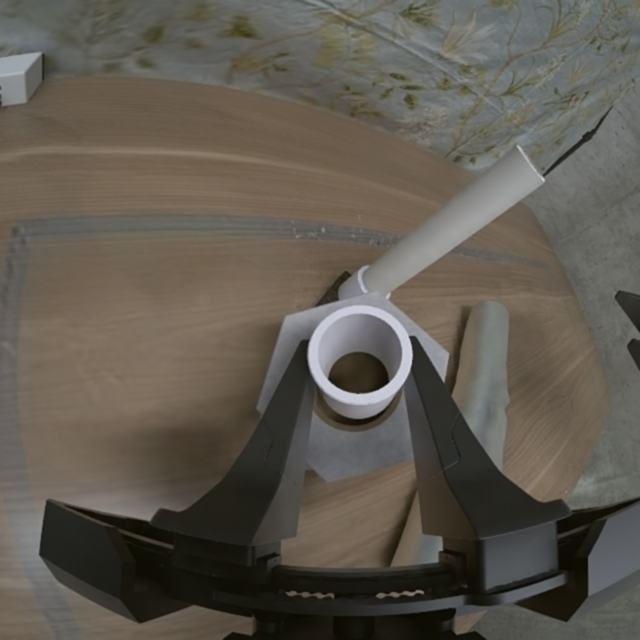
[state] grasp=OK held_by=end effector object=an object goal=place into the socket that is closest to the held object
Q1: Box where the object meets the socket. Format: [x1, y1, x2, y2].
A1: [270, 290, 430, 450]
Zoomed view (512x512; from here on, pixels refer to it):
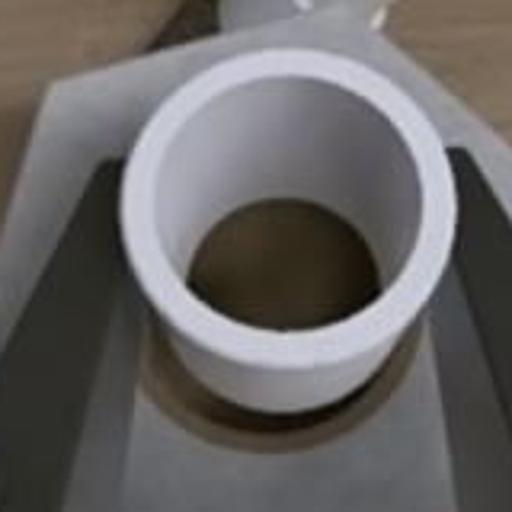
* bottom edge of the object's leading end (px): (285, 412)
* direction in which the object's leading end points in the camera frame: [0.10, 0.40, 0.91]
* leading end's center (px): (282, 290)
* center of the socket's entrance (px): (269, 296)
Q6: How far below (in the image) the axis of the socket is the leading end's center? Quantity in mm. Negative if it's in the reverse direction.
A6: -0.4
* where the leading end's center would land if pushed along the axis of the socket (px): (282, 293)
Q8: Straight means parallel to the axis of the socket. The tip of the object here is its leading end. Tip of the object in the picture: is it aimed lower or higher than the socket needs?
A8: lower
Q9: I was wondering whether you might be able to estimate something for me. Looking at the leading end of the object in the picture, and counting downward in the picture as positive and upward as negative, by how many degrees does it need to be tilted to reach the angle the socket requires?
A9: -4°
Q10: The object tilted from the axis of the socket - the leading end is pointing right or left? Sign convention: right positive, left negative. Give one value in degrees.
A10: 0
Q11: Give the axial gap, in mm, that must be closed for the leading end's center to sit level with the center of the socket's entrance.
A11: Hard to tell when looking along the axis: roughly 0 to 13 mm. A side view would settle it.
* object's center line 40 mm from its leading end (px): (288, 200)
